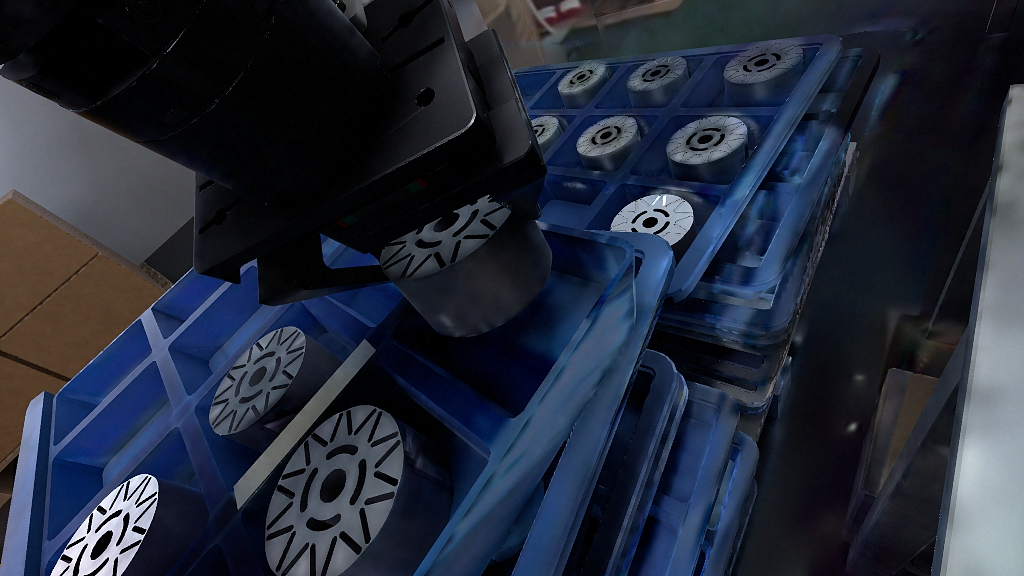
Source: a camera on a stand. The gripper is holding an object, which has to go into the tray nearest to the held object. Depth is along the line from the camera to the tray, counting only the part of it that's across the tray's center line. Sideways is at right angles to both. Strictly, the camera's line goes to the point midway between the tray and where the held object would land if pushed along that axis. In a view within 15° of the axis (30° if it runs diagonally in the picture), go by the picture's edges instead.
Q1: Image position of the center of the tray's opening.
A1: (497, 297)
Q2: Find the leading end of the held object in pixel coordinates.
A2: (487, 280)
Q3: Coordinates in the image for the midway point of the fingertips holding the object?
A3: (465, 240)
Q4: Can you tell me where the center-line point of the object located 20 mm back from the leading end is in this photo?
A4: (468, 253)
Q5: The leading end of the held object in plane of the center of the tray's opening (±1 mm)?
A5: No
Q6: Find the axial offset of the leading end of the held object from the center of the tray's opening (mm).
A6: 10.2
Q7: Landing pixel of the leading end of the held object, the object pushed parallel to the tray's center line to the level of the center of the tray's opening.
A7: (495, 292)
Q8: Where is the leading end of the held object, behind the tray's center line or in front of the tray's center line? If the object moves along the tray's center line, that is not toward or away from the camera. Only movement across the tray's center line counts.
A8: Behind
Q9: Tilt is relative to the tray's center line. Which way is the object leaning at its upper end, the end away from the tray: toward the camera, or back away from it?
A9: Back away from it
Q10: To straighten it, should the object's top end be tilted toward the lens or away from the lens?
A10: Toward the lens, 6 degrees.
